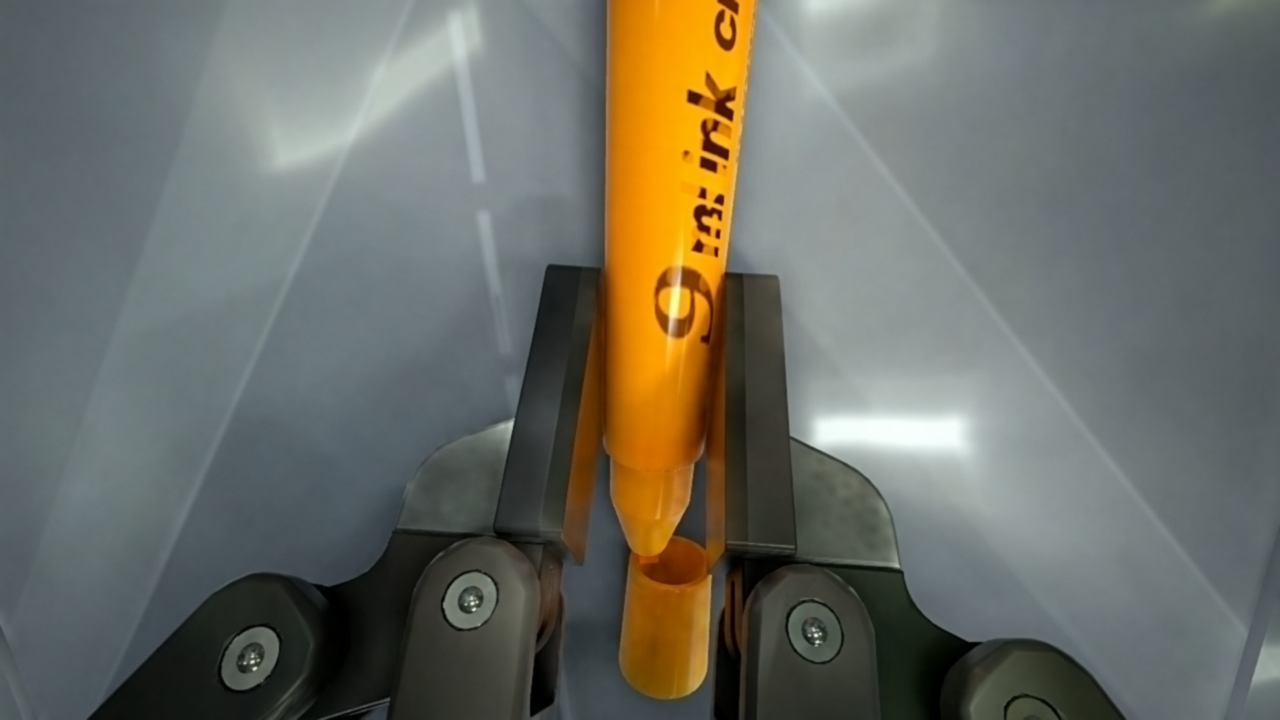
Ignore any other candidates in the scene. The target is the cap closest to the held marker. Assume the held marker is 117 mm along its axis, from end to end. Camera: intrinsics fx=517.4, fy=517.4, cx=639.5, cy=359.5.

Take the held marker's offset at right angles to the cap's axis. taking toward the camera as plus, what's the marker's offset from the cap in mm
+3.5 mm
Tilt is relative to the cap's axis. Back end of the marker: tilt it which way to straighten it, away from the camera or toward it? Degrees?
Away from the camera, 5°
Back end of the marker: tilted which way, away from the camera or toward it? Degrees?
Toward the camera, 5°
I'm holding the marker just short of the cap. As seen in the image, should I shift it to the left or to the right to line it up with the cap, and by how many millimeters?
To the right, 4.2 mm
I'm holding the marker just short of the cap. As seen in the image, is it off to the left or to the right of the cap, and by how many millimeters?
To the left, 4.2 mm
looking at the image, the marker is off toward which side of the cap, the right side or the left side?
the left side
